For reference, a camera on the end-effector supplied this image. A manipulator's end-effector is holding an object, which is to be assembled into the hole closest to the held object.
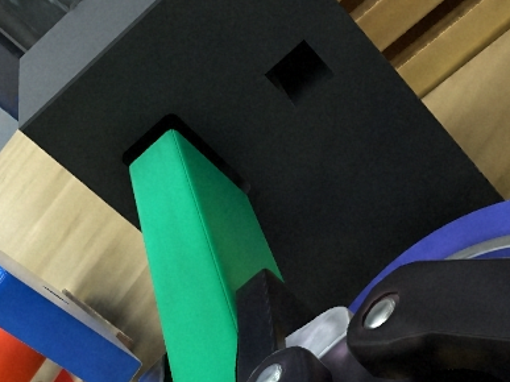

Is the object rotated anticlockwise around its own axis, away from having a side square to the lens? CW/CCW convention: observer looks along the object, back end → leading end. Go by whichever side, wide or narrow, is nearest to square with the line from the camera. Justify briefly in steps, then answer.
Across its leading end, its midline runs from x=166, y=204 to x=212, y=163
Square to the camera, that would run from x=159, y=193 to x=219, y=174
So it's rolled about 27° anticlockwise
Answer: yes
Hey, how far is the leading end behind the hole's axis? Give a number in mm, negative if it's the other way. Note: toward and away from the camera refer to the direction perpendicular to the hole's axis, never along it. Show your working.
Leading end at x=189, y=183, hole at x=187, y=173
Gap along the axis ≈ 8.5 mm
Pushed straight in, it lands at x=184, y=167
Its miss has a component of 6.6 px toward the viewer
Scale that way ≈ 3.5 px/mm
Offset = 6.6 / 3.5 = 1.9 mm
Answer: -1.9
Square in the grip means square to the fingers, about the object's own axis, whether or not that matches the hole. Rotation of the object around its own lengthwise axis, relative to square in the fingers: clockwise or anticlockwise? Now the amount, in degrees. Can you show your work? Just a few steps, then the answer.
Across its leading end, its midline runs from x=166, y=204 to x=212, y=163
Square in the fingers, that would run from x=167, y=204 to x=212, y=162
So it's rolled about 1° clockwise
Answer: 1° clockwise
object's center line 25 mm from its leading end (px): x=206, y=237
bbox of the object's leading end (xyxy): [125, 125, 250, 237]
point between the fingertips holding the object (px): x=240, y=355
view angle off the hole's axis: 29°
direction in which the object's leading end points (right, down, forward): [-0.19, -0.47, 0.86]
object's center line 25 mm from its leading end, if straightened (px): x=207, y=237
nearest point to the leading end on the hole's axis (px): x=192, y=189
